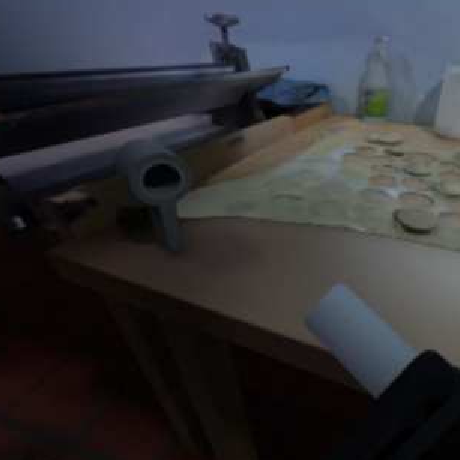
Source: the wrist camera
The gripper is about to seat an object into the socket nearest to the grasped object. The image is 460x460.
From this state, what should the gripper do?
Tilt the object's back end 6° left and 21° up in the image, pivoting on its leading end. Shift the object 6.9 mm left and 2.3 mm down in the image. Then slide it straight in.
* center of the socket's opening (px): (162, 180)
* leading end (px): (323, 302)
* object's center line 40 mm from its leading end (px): (393, 371)
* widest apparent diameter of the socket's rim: 38 px
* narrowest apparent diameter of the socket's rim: 33 px
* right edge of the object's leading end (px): (341, 286)
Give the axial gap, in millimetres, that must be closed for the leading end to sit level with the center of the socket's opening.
Unclear at this size: probably 164 to 193 mm. A closer look would help.
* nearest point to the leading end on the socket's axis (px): (311, 315)
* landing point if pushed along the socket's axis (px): (170, 175)
